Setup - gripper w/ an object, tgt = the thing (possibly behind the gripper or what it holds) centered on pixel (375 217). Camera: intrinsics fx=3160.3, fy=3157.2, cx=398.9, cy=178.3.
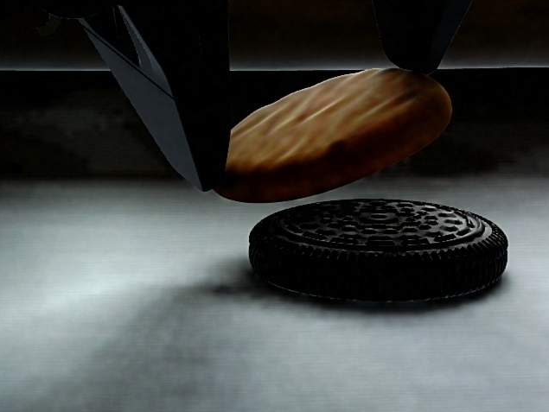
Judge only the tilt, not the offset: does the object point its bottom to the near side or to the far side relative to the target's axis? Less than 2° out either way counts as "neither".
Far side
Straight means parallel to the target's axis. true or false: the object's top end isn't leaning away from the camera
true
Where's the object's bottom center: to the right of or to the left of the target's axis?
Left
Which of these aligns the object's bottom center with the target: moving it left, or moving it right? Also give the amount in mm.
7 mm right
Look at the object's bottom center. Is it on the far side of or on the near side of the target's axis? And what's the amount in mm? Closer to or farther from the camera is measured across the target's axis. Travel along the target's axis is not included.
10 mm to the far side
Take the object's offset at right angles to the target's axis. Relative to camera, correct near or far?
Near
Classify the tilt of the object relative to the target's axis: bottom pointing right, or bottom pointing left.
Right
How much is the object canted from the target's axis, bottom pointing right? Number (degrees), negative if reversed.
19
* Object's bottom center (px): (336, 151)
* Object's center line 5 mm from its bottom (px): (326, 125)
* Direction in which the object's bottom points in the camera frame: [0.31, 0.89, 0.32]
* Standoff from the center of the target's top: 9 mm
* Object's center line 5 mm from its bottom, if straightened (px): (336, 122)
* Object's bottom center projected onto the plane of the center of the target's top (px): (335, 202)
